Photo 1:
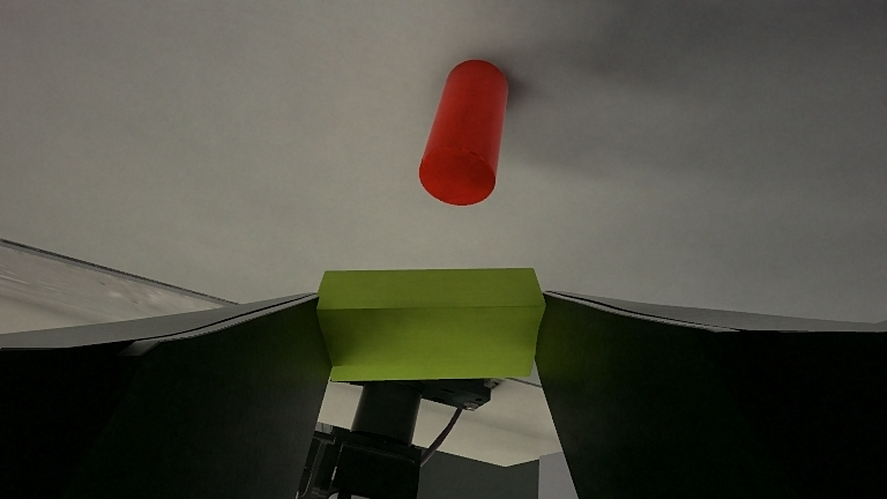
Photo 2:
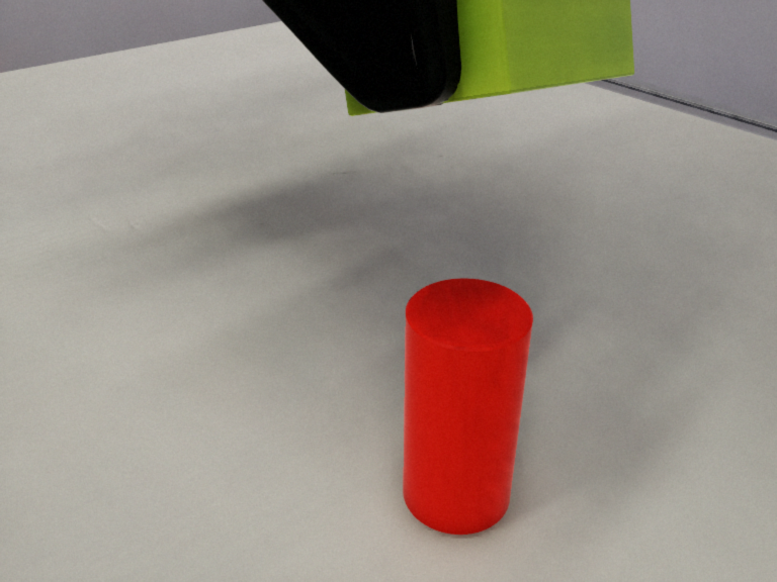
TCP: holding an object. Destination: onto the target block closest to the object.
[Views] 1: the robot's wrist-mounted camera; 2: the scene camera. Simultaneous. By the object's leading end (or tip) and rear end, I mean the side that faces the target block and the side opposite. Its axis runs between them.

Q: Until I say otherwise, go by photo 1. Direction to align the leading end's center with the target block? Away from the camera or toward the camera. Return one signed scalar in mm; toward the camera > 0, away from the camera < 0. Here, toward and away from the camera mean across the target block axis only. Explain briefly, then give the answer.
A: Photo 1: leading end at (430, 306), target block at (456, 179)
Photo 2: leading end at (506, 93), target block at (468, 310)
Let g be the gap along the axis, d the offset away from photo 1's camera, and s the offset to the right in photo 1
s ≈ 0.6 mm
In photo 1 it looks 33.0 mm out along the axis: 0.7 g + 0.72 d = 33.0
In photo 2 it looks 34.8 mm out along the axis: 0.83 g - 0.32 d + 0.47 s = 34.8
Solving: g = 43.1 mm, d = 3.9 mm
So: 3.9
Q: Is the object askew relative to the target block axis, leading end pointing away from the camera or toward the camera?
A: away
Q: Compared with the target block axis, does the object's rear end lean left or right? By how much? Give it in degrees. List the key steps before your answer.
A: Leading end at (430, 306)
10 mm back along its center line: (430, 336)
If it were straight, that would be at (422, 342)
The difference has a component of 6.3 px right
At about 4.14 px/mm, that's 6.3 / 4.14 = 1.5 mm
Its rear end leans asin(1.5 / 10) = 9° that way, so its leading end points left
So: right, 9°
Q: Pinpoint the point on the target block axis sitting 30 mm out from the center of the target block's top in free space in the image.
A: (439, 256)
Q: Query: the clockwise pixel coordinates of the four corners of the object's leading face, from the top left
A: (324, 269), (534, 266), (521, 337), (340, 341)
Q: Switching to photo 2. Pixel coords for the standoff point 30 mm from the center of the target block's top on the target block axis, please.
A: (479, 166)
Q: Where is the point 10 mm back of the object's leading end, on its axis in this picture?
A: (499, 27)
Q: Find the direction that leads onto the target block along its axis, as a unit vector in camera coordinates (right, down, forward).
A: [0.00, 0.84, 0.55]
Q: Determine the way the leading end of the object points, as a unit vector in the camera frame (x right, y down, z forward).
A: [0.14, 0.96, 0.24]
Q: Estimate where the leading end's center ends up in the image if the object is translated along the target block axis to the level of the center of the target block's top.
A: (486, 316)
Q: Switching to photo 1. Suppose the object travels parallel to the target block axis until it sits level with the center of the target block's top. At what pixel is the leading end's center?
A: (456, 188)
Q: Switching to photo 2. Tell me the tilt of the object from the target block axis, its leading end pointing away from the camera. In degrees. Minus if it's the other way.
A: -18
